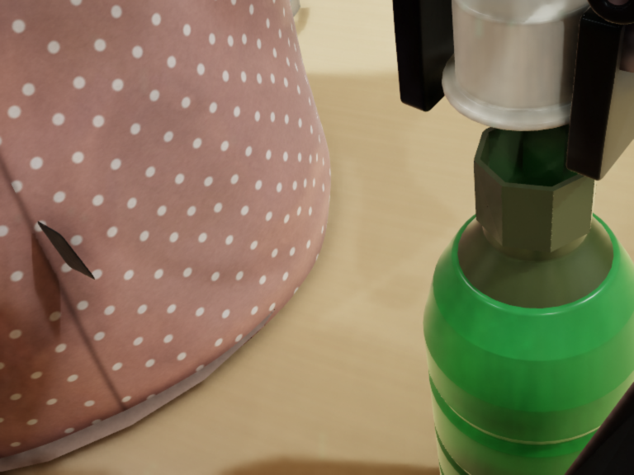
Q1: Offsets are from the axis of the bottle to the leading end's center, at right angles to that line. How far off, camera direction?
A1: 3.4 mm too close to the camera.
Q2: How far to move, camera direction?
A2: 3.4 mm away from the camera.
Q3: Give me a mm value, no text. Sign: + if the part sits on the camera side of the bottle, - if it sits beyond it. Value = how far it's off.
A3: 3.4
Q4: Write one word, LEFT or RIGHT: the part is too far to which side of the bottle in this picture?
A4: LEFT
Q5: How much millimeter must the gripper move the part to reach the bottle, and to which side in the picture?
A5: 2.4 mm to the right
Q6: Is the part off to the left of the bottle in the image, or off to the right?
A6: It's off to the left.
